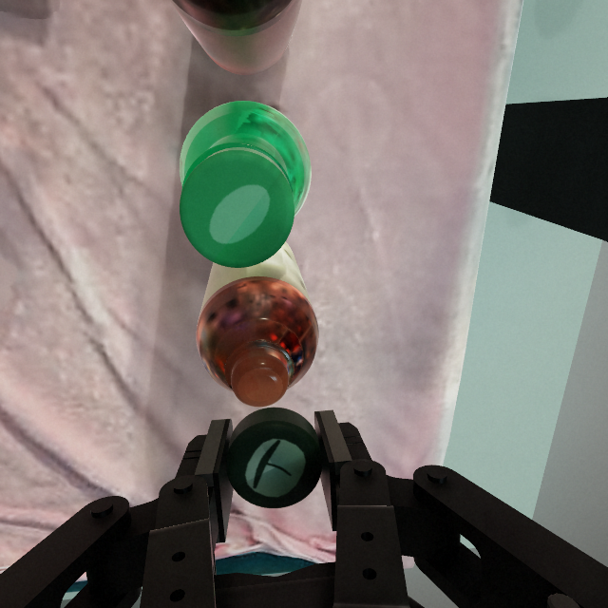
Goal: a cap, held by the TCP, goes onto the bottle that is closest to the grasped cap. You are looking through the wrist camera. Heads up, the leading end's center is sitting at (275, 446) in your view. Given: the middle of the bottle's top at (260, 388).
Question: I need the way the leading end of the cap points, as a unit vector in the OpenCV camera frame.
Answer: [-0.09, -0.13, 0.99]

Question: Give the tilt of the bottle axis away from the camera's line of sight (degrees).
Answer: 34 degrees

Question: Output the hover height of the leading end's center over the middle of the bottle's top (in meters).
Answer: 0.042 m

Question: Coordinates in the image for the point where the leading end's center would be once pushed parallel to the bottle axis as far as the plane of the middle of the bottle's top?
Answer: (270, 379)

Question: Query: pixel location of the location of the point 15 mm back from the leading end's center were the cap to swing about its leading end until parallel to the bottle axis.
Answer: (277, 478)

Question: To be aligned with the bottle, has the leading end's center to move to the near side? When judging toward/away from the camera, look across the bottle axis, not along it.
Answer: no

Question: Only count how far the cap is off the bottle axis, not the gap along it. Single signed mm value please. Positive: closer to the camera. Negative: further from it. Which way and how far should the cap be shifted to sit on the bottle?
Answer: -4

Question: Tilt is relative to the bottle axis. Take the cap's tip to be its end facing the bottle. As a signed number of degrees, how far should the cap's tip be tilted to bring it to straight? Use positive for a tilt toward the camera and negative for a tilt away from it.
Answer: +16°

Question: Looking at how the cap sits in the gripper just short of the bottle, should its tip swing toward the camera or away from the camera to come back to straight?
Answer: Its tip should swing 16° toward the camera.

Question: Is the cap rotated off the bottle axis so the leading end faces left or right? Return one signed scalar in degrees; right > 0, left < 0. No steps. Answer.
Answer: 1
